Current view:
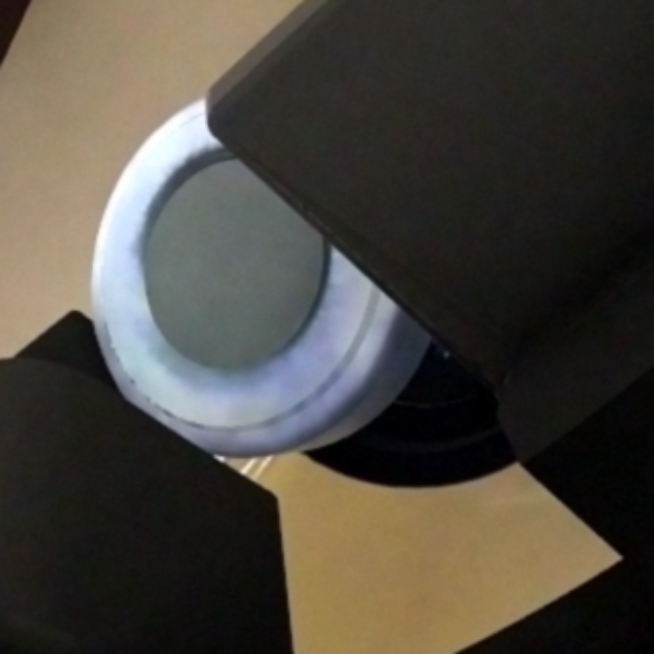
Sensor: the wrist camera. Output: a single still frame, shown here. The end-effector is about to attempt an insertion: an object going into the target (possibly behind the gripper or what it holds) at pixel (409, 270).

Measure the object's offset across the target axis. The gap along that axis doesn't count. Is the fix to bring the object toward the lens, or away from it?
Toward the lens, 20.6 mm.
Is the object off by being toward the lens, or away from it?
Away from the lens, 20.6 mm.
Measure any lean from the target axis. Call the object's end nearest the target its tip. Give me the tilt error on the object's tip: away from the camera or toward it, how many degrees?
Toward the camera, 9.3°
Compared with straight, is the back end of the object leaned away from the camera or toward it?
Away from the camera
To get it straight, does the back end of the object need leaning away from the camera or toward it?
Toward the camera
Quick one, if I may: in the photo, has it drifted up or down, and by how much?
Down, 8.1 mm
